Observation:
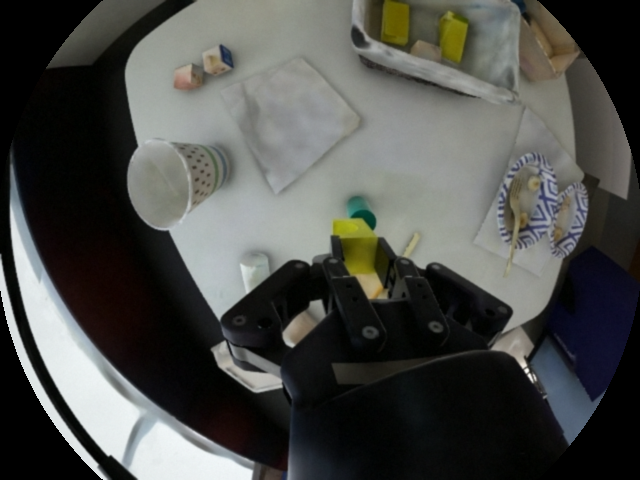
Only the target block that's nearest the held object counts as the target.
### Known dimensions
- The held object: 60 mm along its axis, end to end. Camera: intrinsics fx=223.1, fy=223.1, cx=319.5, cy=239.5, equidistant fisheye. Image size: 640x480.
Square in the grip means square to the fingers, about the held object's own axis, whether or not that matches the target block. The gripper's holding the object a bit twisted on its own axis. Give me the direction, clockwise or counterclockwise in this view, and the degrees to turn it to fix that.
Clockwise, 4°
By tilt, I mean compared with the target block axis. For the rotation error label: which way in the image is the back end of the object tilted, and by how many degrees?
Right, 5°
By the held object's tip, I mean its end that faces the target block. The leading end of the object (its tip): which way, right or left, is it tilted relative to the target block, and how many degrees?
Left, 5°
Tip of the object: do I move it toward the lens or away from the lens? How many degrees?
Toward the lens, 5°
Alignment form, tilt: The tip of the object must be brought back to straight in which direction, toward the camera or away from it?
The tip must be brought back 5° toward the camera.
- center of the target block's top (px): (362, 223)
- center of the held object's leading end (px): (347, 232)
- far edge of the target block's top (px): (365, 235)
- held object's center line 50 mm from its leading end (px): (355, 251)
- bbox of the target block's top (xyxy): [349, 209, 376, 236]
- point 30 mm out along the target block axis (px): (367, 234)
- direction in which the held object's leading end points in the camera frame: [-0.01, -0.32, 0.95]
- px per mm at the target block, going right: 1.0
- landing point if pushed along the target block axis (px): (346, 228)
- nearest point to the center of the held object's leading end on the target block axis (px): (364, 227)
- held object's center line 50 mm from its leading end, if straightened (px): (351, 258)
